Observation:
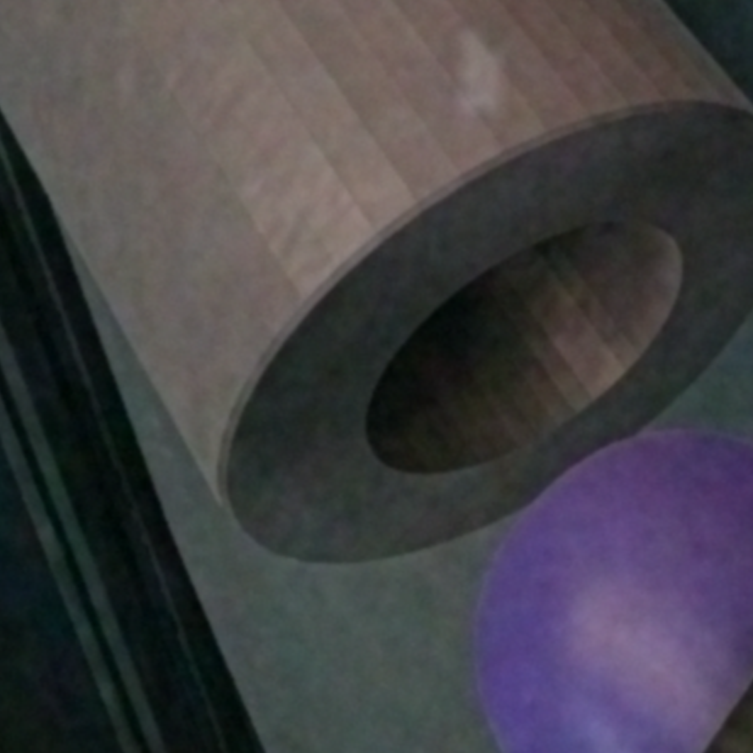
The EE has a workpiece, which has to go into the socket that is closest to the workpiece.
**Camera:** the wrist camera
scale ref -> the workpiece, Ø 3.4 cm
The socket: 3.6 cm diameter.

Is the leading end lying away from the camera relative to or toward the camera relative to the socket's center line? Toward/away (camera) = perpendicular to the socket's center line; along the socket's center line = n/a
Toward
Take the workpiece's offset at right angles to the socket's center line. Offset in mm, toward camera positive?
17.7 mm
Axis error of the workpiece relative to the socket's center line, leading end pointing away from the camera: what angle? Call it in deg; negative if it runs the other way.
-5
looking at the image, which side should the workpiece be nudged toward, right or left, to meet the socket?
right
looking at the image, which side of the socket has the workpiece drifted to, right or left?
left
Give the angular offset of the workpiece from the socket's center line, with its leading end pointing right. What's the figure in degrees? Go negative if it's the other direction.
-10
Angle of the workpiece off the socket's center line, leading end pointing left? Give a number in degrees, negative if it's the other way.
+10
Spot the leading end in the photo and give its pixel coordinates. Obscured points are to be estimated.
(550, 502)
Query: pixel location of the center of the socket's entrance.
(529, 352)
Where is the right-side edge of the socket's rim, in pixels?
(679, 249)
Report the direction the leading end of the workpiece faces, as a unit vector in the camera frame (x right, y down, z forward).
[-0.69, -0.62, 0.37]
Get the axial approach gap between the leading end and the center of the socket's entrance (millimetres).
22.0 mm
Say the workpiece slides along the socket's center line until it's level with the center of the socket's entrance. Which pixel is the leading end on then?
(424, 314)
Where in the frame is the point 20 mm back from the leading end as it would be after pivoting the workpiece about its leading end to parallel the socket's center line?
(679, 696)
